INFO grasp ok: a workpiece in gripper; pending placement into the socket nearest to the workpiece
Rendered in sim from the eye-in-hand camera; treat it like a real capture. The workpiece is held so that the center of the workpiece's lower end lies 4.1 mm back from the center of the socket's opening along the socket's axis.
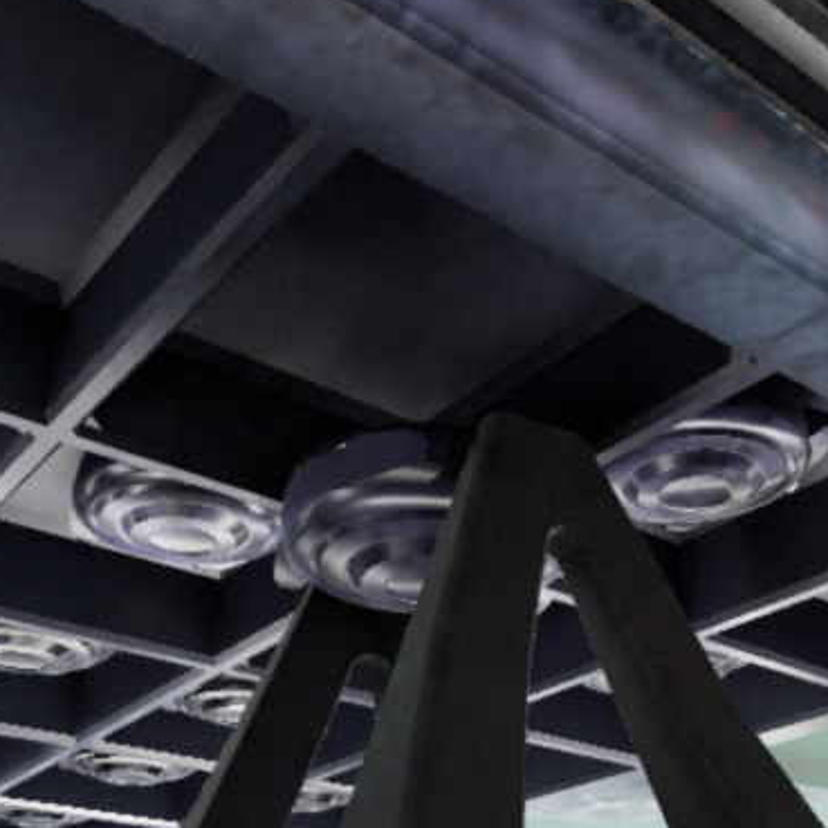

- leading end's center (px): (431, 490)
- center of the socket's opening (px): (399, 399)
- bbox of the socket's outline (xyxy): [71, 147, 759, 548]
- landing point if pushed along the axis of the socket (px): (432, 462)
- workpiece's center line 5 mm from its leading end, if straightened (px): (431, 526)

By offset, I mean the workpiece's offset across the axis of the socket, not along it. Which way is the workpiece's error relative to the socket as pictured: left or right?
Right

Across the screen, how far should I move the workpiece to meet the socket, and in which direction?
5 mm to the left

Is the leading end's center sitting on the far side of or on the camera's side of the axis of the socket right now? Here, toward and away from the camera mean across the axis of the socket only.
far side
